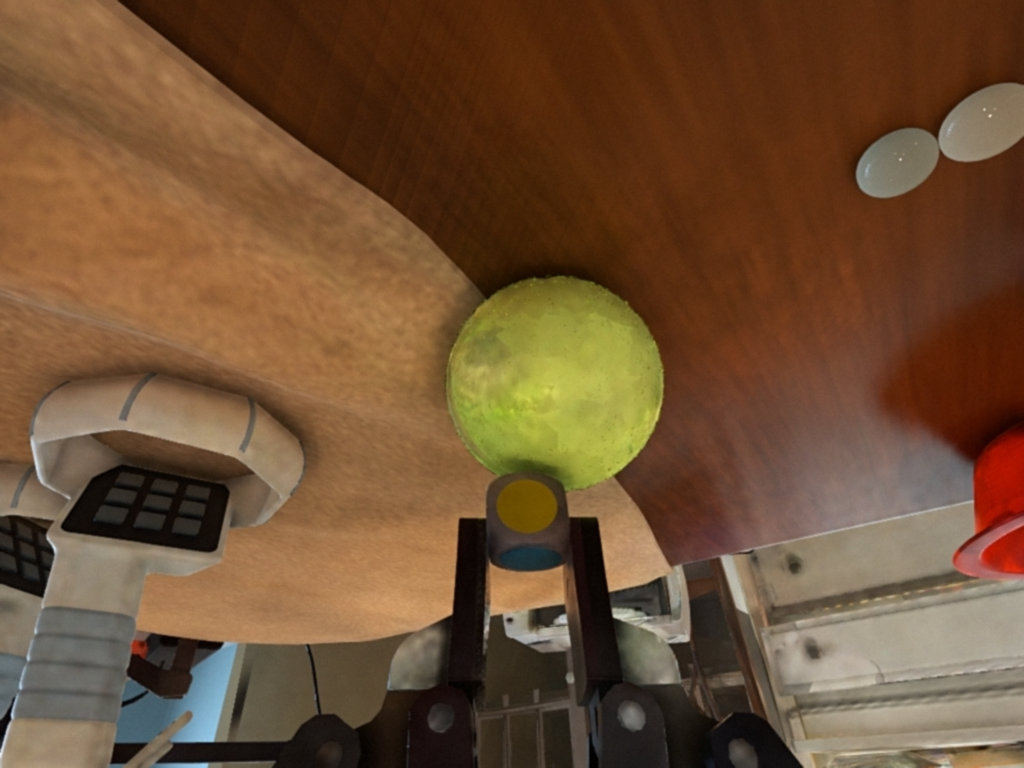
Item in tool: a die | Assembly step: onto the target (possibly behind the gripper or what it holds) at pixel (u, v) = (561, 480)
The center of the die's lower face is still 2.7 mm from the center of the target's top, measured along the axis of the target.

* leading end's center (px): (525, 488)
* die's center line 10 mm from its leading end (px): (526, 523)
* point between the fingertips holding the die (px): (527, 535)
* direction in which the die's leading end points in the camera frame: [-0.02, -0.77, 0.63]
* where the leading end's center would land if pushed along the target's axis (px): (524, 479)

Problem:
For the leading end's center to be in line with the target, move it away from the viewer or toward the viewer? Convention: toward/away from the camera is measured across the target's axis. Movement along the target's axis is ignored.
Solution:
away

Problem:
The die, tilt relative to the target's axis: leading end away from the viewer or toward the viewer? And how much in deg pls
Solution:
3° away

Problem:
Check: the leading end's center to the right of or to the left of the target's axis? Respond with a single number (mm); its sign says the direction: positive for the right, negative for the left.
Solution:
-9.8
